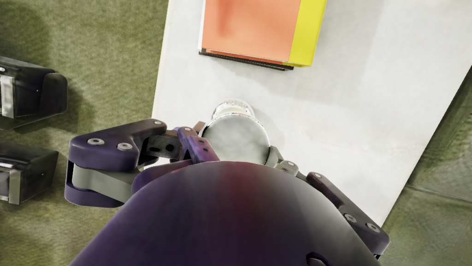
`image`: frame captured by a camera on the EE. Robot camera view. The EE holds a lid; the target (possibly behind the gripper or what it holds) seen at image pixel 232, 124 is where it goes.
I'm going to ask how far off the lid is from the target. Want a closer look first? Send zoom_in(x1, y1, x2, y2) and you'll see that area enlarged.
zoom_in(160, 40, 310, 190)
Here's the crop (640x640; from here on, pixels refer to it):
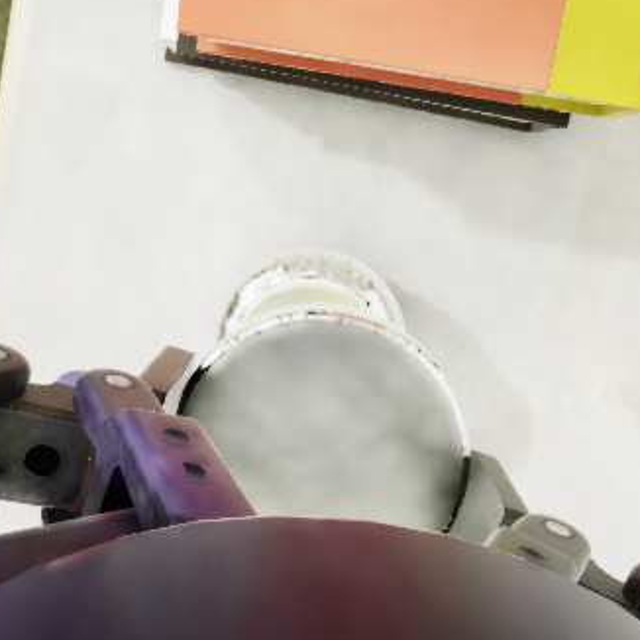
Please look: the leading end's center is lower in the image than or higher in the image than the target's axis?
Higher
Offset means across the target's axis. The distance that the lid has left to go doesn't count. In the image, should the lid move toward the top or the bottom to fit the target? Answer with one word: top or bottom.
bottom
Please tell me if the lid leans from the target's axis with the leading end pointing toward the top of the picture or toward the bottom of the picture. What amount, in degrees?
Down, 1°
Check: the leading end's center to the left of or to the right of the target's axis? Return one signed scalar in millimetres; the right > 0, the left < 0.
3.6
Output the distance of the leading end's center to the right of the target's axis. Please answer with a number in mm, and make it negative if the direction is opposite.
3.6
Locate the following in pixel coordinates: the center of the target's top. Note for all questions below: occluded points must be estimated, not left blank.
[309, 361]
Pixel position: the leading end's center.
[318, 445]
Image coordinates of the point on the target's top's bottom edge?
[309, 437]
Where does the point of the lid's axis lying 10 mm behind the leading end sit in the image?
[318, 460]
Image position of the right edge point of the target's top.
[388, 361]
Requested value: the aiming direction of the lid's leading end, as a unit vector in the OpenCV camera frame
[0.00, -0.25, 0.97]
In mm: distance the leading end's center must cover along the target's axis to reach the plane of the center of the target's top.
Hard to tell when looking along the axis: roughly 125 to 158 mm. A side view would settle it.
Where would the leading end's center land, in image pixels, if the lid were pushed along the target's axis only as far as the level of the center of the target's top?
[318, 329]
